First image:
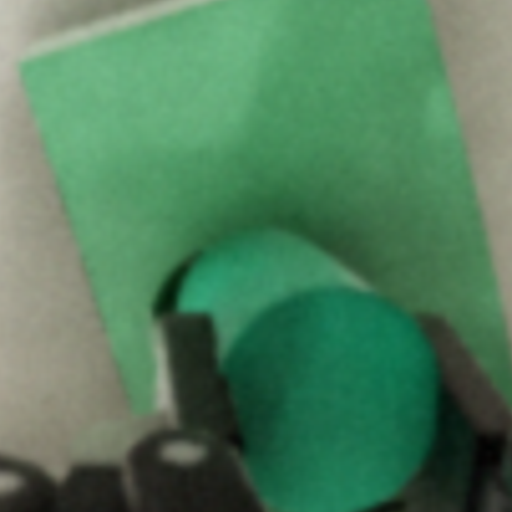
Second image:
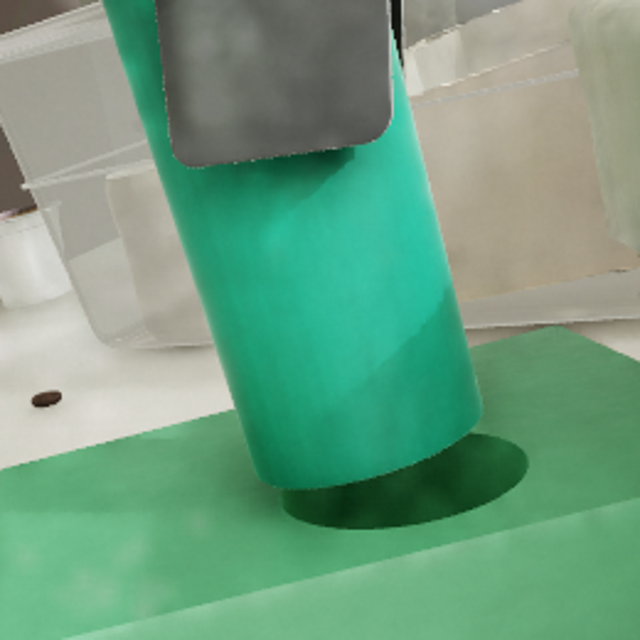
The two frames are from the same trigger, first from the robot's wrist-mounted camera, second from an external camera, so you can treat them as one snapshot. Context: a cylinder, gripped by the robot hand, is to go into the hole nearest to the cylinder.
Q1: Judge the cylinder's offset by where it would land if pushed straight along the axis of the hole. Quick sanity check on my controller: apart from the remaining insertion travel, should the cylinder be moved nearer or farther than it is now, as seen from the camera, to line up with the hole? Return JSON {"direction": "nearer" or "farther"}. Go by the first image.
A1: {"direction": "farther"}
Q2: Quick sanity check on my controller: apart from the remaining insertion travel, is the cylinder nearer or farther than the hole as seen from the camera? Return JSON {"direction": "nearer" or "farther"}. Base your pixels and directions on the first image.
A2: {"direction": "nearer"}
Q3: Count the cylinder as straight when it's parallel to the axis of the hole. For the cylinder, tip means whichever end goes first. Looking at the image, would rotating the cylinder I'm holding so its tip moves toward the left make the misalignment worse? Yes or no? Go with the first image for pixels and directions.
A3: Yes
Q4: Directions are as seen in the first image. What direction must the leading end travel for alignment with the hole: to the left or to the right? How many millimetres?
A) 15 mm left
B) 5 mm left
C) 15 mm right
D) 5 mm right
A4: B
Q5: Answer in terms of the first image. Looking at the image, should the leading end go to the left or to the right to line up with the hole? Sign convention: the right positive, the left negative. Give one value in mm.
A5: -5
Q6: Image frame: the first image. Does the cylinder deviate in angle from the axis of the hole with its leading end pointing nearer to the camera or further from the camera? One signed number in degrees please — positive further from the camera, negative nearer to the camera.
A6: 6
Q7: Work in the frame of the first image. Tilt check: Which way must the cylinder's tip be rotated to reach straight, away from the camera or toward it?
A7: The tip must be rotated 6° toward the camera.
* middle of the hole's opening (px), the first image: [236, 327]
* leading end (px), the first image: [261, 314]
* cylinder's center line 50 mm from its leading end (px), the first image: [315, 386]
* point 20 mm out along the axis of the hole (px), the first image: [248, 367]
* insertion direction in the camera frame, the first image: [0.06, -0.24, 0.97]
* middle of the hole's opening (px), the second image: [399, 476]
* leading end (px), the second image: [366, 441]
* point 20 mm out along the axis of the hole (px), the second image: [376, 320]
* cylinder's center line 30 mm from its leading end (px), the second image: [300, 209]
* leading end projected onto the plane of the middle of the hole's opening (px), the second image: [370, 470]
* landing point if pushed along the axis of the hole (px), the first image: [258, 307]
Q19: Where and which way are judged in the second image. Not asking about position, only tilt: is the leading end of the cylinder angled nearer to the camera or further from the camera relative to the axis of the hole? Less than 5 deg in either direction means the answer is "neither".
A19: neither
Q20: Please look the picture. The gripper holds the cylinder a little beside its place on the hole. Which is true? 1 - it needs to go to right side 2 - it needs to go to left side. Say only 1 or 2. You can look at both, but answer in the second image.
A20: 1
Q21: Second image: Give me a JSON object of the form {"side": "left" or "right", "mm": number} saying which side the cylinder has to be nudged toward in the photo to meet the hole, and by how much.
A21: {"side": "right", "mm": 3}
